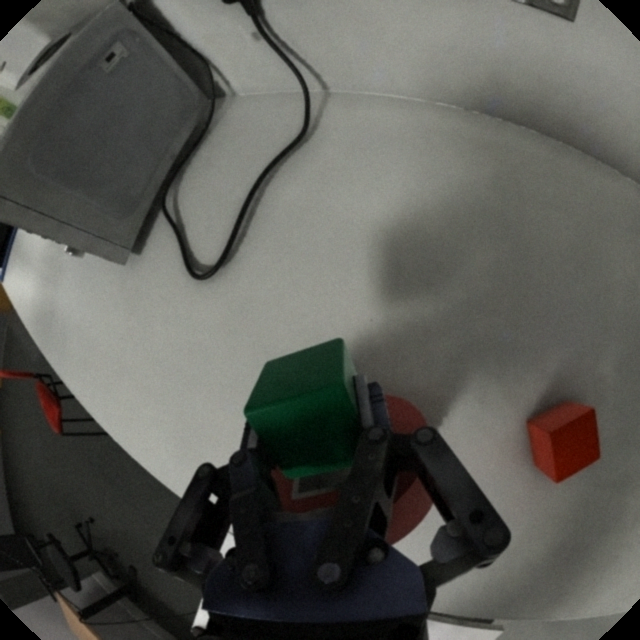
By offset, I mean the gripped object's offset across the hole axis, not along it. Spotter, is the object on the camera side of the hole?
Yes
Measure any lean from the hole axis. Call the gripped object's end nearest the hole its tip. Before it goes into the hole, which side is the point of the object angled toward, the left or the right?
It's angled toward the left.
